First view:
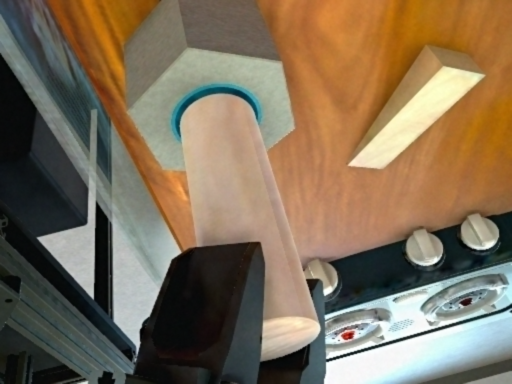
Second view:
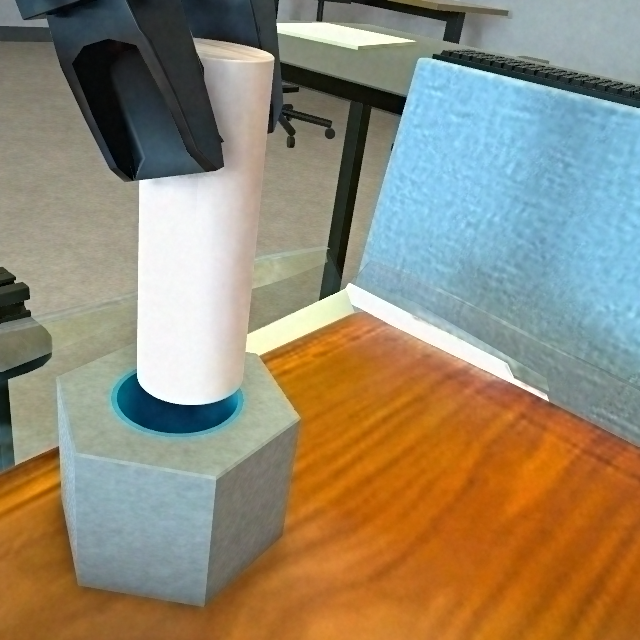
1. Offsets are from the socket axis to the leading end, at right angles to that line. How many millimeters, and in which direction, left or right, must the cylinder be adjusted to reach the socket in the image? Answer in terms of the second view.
3.0 mm, left
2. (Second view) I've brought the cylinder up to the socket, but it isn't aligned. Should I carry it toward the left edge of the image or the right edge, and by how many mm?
The left edge, 3.0 mm
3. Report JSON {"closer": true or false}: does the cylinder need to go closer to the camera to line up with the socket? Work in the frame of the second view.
{"closer": true}
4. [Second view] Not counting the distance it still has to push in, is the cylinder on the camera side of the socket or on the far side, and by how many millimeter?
On the far side, 2.5 mm.
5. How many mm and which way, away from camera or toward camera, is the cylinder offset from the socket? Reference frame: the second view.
2.5 mm away from the camera.
